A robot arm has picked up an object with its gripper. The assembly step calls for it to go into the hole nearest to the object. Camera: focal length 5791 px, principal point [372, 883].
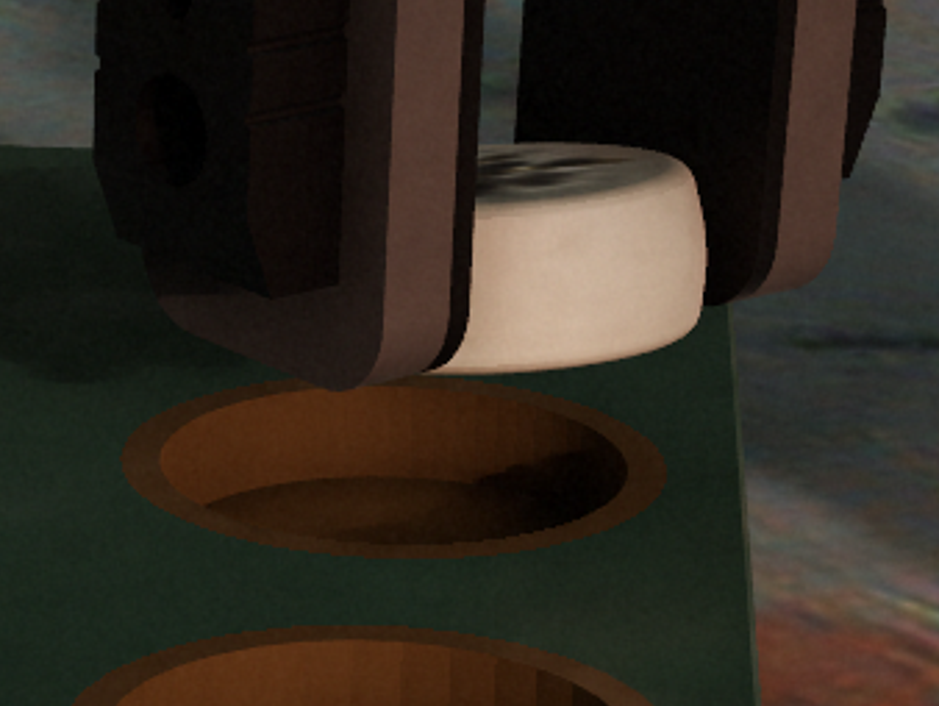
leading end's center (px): [503, 338]
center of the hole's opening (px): [394, 462]
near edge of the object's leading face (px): [501, 378]
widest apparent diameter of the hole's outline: 467 px
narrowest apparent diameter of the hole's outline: 157 px
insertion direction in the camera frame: [-0.03, 0.92, 0.40]
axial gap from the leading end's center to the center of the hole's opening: 9 mm
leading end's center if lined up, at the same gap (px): [398, 318]
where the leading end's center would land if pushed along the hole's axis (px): [497, 484]
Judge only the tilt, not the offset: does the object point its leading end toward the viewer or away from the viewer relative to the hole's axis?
toward
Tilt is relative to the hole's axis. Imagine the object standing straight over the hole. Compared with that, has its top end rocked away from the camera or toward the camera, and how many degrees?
Away from the camera, 7 degrees.
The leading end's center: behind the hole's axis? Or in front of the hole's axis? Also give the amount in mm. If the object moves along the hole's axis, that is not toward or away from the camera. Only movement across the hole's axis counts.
in front, 3 mm
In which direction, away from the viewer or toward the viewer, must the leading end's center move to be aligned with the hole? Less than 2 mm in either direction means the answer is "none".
away
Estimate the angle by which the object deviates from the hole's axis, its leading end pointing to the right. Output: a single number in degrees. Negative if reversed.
5
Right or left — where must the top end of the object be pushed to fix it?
It must be pushed to the right.
